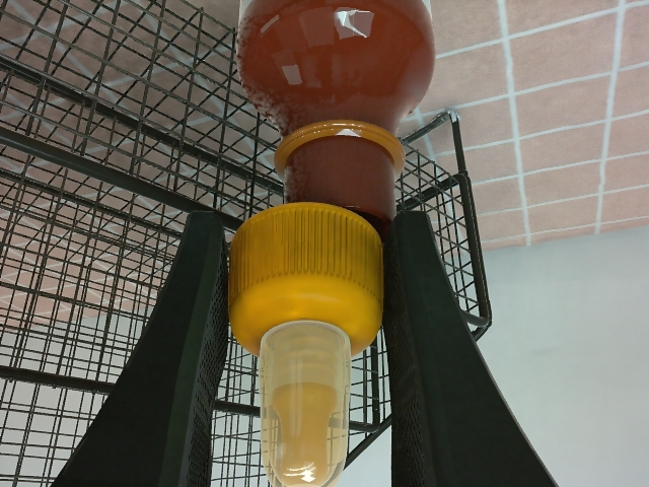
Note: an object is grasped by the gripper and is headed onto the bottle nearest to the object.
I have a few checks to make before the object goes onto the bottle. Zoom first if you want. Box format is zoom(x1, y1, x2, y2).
zoom(100, 87, 500, 487)
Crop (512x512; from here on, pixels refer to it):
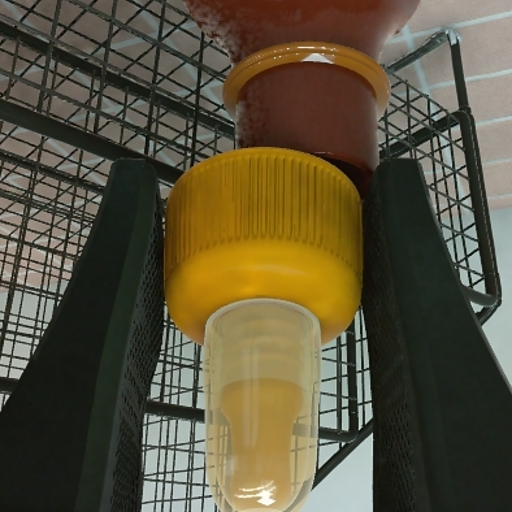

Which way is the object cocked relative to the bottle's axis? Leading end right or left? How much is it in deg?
left, 1°

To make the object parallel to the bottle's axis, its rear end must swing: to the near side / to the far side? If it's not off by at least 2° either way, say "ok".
far side

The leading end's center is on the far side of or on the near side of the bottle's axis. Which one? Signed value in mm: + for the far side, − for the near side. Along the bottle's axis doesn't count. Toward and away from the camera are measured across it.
+0.4
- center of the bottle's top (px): (307, 188)
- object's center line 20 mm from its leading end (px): (264, 317)
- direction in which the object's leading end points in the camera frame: [-0.02, -0.77, 0.63]
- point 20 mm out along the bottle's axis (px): (309, 301)
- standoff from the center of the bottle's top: 4.3 mm
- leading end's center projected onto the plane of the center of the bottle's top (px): (264, 189)
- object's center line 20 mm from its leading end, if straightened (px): (263, 328)
